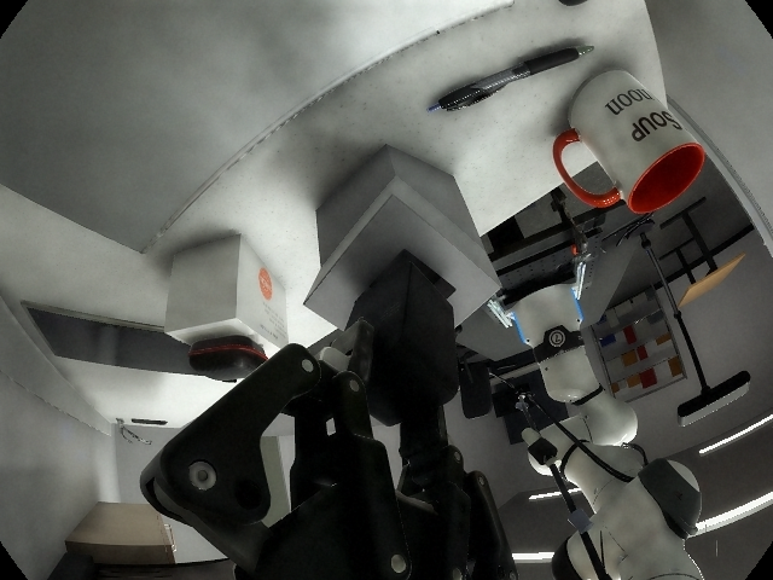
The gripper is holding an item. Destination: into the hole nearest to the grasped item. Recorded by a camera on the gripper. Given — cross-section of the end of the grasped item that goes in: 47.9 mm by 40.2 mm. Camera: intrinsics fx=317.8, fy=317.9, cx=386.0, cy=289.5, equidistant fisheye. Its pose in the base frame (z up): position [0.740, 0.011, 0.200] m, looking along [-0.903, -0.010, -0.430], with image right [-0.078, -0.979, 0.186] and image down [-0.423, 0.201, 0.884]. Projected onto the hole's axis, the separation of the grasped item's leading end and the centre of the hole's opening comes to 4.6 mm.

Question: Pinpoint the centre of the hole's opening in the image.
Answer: (404, 296)
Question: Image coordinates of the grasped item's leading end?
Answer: (403, 300)
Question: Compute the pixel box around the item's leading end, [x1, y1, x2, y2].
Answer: [358, 259, 449, 335]
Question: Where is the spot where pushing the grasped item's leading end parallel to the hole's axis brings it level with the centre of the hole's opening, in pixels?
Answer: (403, 296)
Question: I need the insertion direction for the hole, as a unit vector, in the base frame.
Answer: [-0.55, -0.18, -0.82]
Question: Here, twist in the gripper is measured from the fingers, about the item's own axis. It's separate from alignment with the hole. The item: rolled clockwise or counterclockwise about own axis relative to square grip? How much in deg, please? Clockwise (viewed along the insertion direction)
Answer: clockwise, 0.7 degrees
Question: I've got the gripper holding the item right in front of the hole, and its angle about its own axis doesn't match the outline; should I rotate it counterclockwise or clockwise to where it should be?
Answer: Rotate it 8.9° counterclockwise.
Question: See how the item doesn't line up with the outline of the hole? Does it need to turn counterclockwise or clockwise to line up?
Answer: counterclockwise
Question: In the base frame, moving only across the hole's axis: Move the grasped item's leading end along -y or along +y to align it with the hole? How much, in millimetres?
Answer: -y, 0.4 mm
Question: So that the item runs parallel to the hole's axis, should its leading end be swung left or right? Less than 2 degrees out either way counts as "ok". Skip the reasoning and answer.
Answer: left
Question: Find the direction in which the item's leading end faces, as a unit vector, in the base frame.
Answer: [-0.55, -0.23, -0.80]
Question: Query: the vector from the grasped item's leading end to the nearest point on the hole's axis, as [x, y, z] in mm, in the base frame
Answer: [0.1, -0.4, 0.0]
